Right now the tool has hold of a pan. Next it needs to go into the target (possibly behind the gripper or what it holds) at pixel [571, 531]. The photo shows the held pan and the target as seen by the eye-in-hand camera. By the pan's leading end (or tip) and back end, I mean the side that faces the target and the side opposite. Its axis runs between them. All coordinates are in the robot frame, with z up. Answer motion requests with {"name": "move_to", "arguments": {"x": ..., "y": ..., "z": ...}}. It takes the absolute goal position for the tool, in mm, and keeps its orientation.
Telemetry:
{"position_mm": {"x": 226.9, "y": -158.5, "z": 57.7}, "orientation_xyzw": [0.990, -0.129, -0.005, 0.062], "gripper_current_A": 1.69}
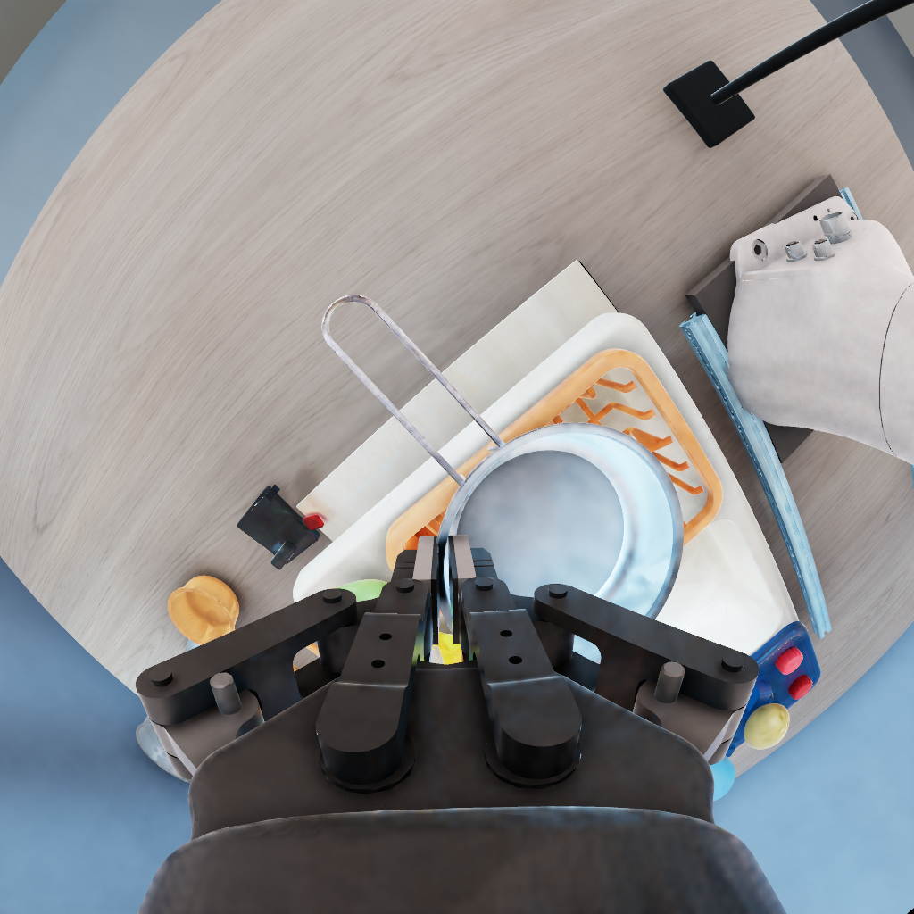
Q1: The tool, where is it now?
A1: {"x": 226.9, "y": -158.5, "z": 57.7}
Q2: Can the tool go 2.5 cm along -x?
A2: {"name": "move_to", "arguments": {"x": 201.9, "y": -158.5, "z": 57.7}}
